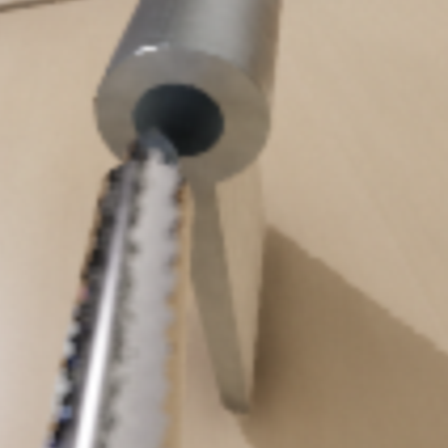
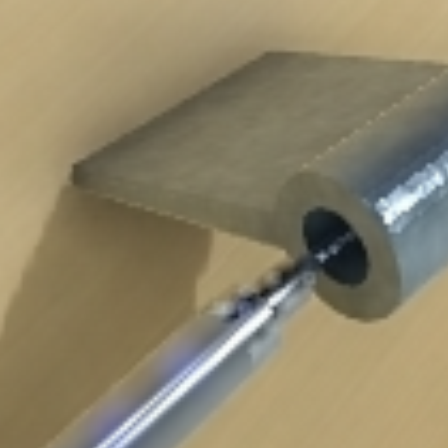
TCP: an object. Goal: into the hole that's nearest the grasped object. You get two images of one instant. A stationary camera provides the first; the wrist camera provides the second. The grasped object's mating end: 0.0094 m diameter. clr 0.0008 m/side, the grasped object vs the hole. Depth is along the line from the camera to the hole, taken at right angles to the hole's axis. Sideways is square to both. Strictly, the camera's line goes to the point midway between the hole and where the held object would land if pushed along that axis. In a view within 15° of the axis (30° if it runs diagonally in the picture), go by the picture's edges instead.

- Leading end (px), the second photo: [317, 258]
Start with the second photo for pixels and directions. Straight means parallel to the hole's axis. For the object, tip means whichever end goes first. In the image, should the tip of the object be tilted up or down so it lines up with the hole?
down
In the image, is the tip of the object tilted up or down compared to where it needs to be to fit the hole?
up
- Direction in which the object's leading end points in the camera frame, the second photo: [0.69, -0.44, 0.57]
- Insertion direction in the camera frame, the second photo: [0.73, -0.34, 0.59]
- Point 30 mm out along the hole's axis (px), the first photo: [125, 308]
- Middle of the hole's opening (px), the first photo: [177, 121]
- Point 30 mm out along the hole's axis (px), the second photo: [162, 376]
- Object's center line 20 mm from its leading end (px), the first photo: [137, 251]
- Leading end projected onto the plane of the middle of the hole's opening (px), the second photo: [343, 238]
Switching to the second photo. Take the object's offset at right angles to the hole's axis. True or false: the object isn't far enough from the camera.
True
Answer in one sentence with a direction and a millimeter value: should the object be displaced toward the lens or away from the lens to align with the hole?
It should be displaced 2.4 mm away from the lens.
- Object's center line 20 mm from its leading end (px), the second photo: [207, 360]
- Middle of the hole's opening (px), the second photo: [335, 247]
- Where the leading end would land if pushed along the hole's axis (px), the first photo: [161, 109]
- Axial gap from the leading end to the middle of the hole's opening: 4.9 mm
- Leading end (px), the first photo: [154, 132]
